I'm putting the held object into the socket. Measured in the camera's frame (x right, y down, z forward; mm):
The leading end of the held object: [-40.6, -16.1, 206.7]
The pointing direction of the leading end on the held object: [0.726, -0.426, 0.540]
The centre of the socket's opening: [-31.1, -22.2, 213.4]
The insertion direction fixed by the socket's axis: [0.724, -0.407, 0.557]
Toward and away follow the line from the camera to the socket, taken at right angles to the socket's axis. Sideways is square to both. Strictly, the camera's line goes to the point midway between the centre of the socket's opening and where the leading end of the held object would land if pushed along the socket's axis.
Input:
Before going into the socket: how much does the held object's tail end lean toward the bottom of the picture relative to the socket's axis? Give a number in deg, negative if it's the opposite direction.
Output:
1

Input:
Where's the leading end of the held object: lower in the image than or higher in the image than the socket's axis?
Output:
Lower

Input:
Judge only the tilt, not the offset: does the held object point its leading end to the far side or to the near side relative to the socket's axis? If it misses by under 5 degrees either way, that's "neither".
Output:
neither

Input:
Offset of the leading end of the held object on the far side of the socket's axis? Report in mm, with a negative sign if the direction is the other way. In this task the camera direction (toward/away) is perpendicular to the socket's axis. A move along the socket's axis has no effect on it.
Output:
0.5
